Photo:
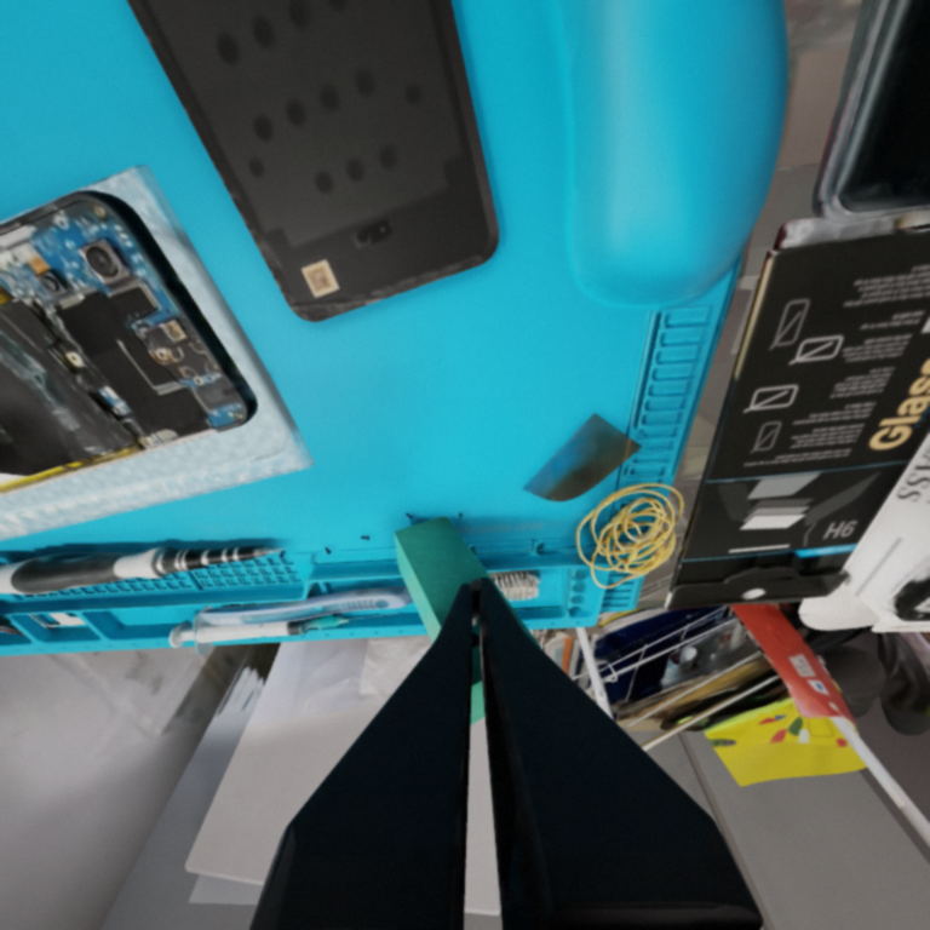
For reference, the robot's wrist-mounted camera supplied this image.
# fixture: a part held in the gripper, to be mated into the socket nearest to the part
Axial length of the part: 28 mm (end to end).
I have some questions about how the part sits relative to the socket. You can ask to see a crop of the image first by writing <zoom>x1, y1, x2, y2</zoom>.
<zoom>400, 540, 530, 670</zoom>
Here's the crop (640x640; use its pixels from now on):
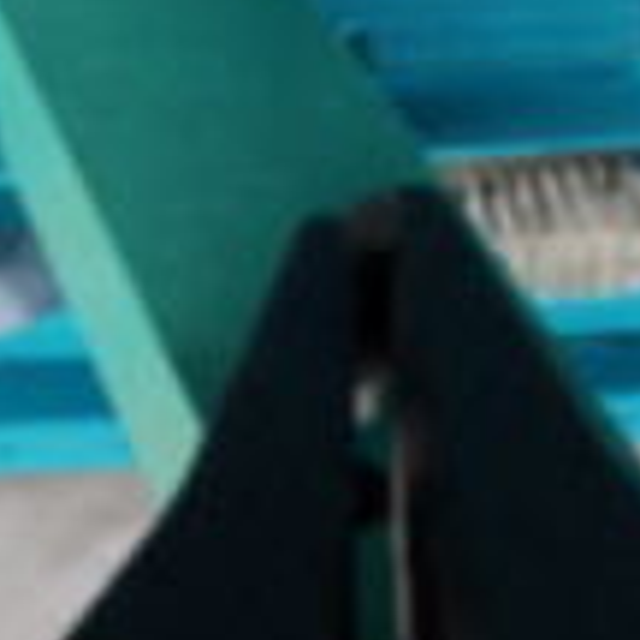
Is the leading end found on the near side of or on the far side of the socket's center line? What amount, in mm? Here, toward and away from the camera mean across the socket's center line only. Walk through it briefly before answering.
Leading end at (365, 418), socket at (359, 494)
Gap along the axis ≈ 5.1 mm
Pushed straight in, it lands at (363, 460)
Its miss has a component of 34.0 px to the far side
Scale that way ≈ 13.29 px/mm
Offset = 34.0 / 13.29 = 2.6 mm
=> 2.6 mm to the far side
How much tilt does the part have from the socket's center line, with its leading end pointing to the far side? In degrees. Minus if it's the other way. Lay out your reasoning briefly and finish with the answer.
If it were straight, the part would be seen about 33° from end-on
It's seen about 23° from end-on
Its back end leans 33 - 23 = 10° to the near side, so its leading end points to the far side
=> 10
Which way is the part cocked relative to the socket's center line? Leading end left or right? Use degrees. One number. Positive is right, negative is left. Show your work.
Leading end at (365, 418)
20 mm back along its center line: (373, 280)
If it were straight, that would be at (370, 231)
The difference has a component of 4.0 px right
At about 15.59 px/mm, that's 4.0 / 15.59 = 0.3 mm
Its back end leans asin(0.3 / 20) = 1° that way, so its leading end points left
=> -1
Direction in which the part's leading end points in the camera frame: [-0.01, 0.74, 0.67]
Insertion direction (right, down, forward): [0.00, 0.85, 0.53]
